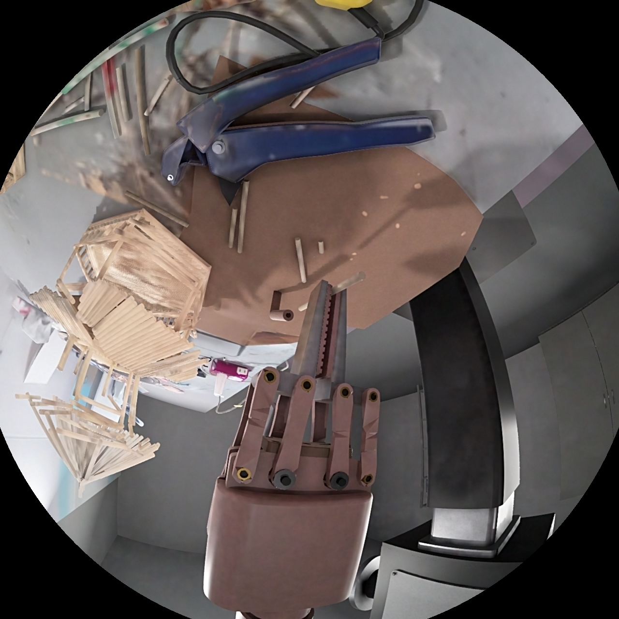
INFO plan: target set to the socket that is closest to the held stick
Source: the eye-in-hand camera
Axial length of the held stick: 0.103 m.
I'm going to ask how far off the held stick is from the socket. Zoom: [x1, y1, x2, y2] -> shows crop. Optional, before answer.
[250, 260, 350, 360]
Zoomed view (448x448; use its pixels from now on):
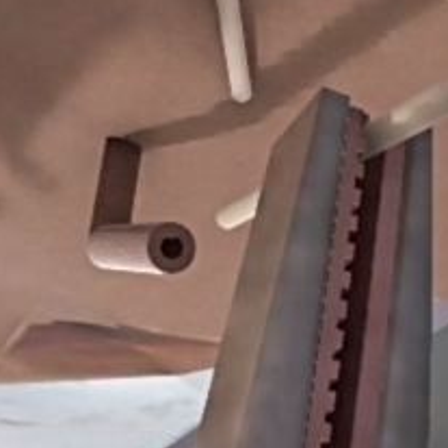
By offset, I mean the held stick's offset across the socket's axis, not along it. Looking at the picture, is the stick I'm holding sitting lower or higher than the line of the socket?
higher
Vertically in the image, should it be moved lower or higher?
Lower
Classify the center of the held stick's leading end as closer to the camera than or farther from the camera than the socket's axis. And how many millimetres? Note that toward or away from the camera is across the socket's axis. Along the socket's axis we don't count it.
7.6 mm farther
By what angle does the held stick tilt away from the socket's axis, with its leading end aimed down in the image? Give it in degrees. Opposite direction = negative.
8
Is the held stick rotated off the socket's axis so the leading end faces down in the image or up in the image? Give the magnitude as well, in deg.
8 degrees down
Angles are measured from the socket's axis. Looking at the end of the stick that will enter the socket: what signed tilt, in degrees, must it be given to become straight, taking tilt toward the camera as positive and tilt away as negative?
4°
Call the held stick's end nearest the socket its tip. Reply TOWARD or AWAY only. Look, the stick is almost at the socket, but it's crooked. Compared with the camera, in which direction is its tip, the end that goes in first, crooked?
AWAY
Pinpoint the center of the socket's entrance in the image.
(171, 247)
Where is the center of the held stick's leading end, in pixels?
(226, 217)
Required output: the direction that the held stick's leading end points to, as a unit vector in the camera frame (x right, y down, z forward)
[-0.33, 0.16, 0.93]
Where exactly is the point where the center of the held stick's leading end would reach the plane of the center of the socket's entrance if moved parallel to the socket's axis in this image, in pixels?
(204, 219)
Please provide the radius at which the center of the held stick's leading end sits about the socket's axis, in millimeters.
9.6
